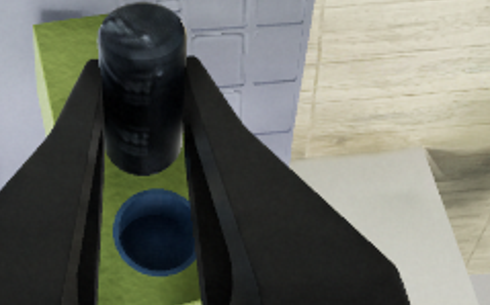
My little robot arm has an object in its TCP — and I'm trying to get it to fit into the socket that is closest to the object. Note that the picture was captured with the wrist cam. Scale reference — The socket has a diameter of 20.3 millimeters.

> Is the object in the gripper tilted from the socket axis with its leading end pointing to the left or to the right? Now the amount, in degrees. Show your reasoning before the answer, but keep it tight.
Leading end at [143, 147]
30 mm back along its center line: [141, 62]
If it were straight, that would be at [152, 72]
The difference has a component of 12.0 px to the left
At about 4.55 px/mm, that's 12.0 / 4.55 = 2.6 mm
Its tail end leans asin(2.6 / 30) = 5° that way, so its leading end points to the right
Final answer: 5° right
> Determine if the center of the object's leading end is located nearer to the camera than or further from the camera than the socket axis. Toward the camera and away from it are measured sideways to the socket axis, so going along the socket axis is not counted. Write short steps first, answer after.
Leading end at [143, 147], socket at [158, 230]
Gap along the axis ≈ 15.7 mm
Pushed straight in, it lands at [139, 179]
Its miss has a component of 47.4 px further from the camera
Scale that way ≈ 3.6 px/mm
Offset = 47.4 / 3.6 = 13.2 mm
Final answer: Further
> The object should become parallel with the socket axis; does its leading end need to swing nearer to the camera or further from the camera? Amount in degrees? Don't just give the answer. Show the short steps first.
If it were straight, the object would be seen about 32° from end-on
It's seen about 37° from end-on
Its tail end leans 37 - 32 = 5° further from the camera, so its leading end points nearer to the camera
Final answer: 5° further
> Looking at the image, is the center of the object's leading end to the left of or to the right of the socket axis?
Left
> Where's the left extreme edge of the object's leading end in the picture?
[106, 143]
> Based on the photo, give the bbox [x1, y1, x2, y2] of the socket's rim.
[118, 193, 198, 271]
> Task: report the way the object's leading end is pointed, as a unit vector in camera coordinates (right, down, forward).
[-0.02, 0.77, 0.63]
